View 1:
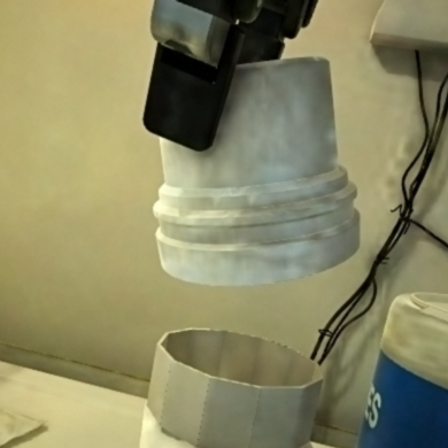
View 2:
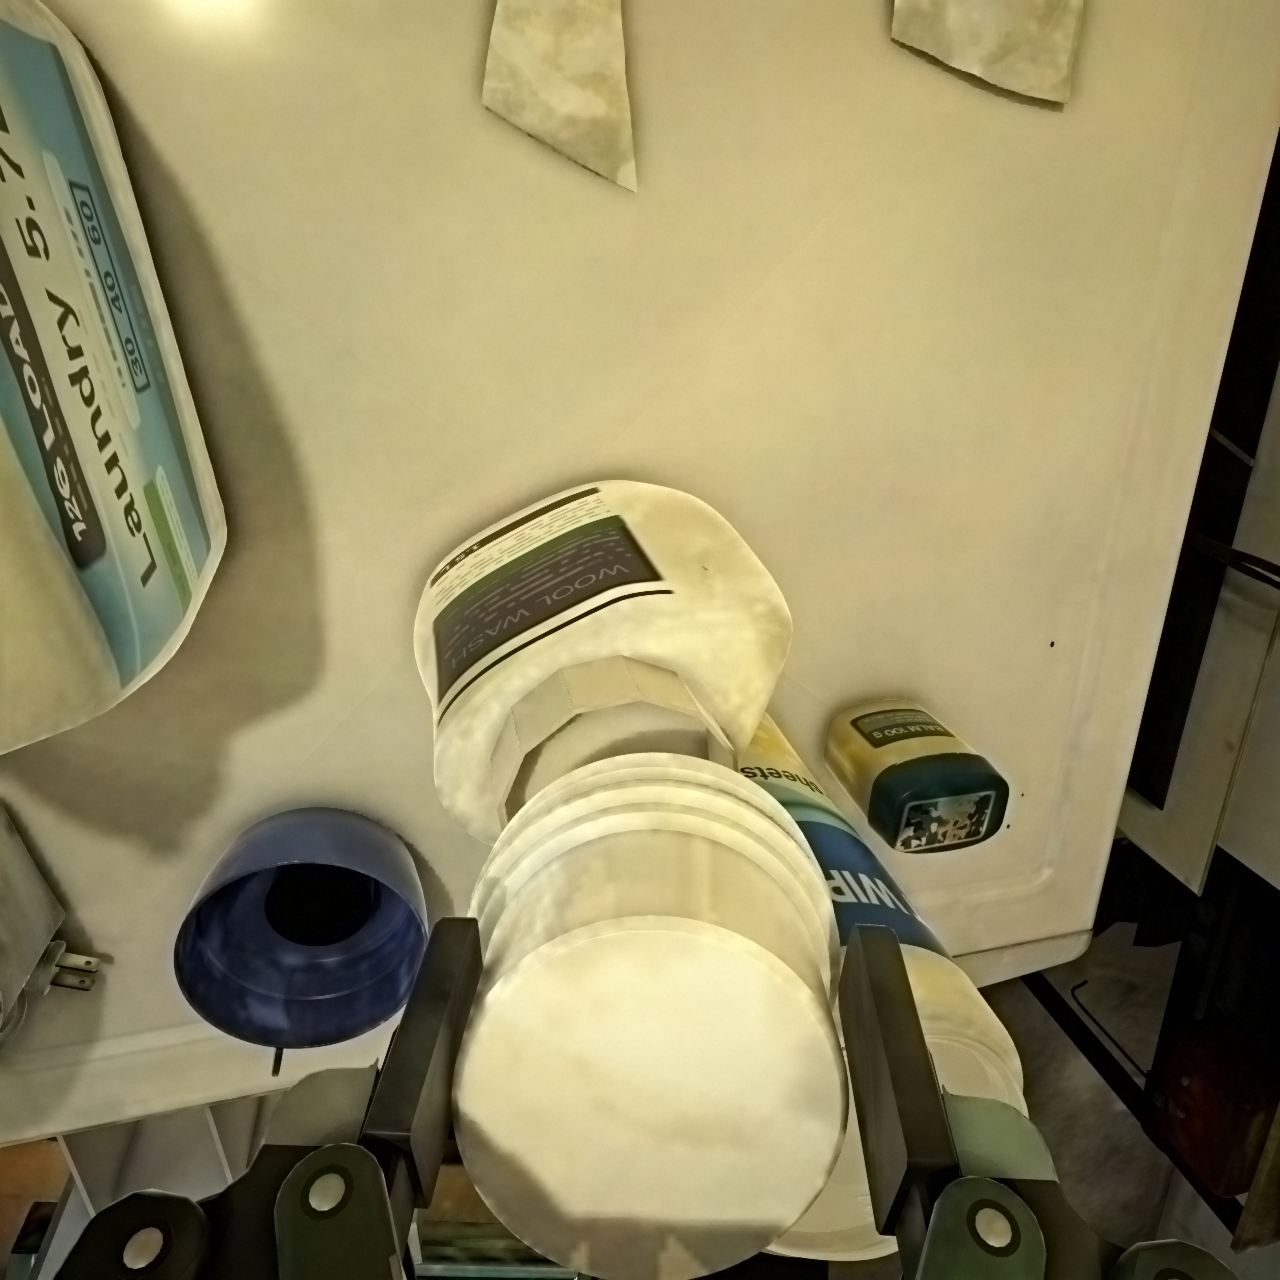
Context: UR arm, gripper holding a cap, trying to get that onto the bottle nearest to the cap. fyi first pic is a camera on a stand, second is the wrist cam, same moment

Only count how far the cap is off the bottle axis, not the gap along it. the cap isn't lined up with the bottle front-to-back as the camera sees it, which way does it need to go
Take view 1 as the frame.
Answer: back, away from the camera
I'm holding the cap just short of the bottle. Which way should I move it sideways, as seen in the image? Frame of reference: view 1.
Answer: Right.
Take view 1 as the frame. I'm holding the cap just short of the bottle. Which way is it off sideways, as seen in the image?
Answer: Left.
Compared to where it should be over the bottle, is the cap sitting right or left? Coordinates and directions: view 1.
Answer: left
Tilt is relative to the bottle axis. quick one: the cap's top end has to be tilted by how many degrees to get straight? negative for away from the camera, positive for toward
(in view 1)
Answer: -11°
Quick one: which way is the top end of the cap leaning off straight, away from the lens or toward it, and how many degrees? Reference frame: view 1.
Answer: Toward the lens, 11°
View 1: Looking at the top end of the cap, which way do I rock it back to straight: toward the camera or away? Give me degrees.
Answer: Away from the camera, 11°
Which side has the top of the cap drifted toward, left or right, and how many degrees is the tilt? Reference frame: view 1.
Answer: Left, 16°
